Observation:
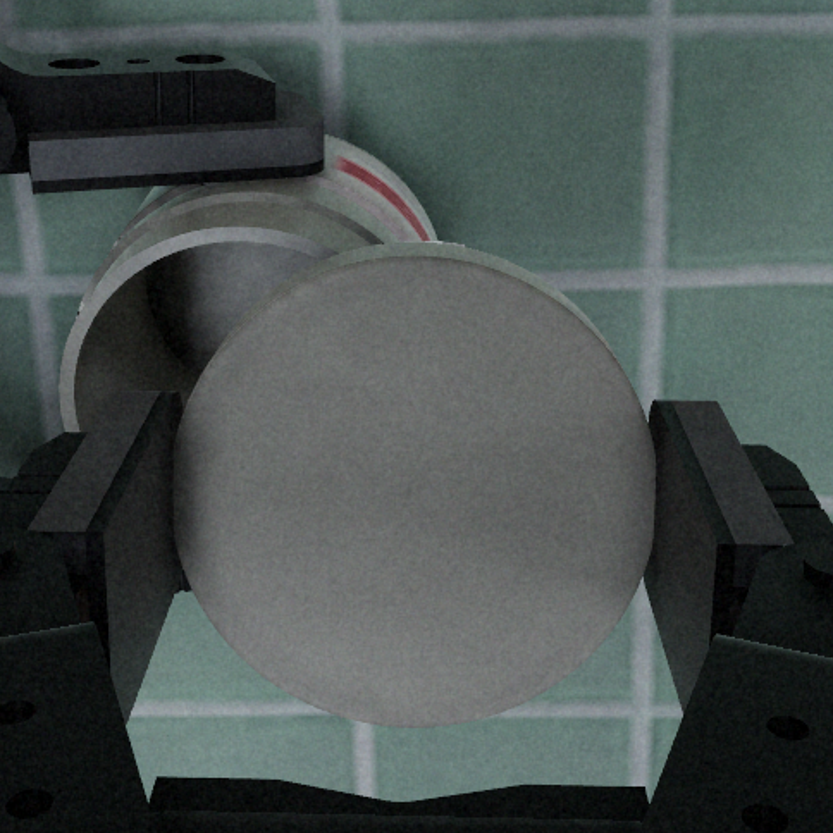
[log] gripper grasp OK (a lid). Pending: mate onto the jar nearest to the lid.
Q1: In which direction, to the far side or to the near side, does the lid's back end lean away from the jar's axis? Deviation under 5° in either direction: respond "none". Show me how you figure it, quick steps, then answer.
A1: If it were straight, the lid would be seen about 28° from end-on
It's seen about 17° from end-on
Its back end leans 28 - 17 = 11° to the near side, so its leading end points to the far side
=> near side
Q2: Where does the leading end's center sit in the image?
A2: (414, 468)
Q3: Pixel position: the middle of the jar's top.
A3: (246, 405)
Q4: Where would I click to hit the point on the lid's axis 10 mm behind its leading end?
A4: (413, 495)
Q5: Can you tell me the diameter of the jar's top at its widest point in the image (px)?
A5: 377
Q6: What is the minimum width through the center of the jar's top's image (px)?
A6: 336
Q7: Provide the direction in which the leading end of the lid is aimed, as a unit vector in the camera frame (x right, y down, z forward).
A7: [0.01, -0.15, 0.99]
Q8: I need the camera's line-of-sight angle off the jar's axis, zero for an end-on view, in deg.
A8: 26
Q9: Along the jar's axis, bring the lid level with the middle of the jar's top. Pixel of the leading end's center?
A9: (416, 429)
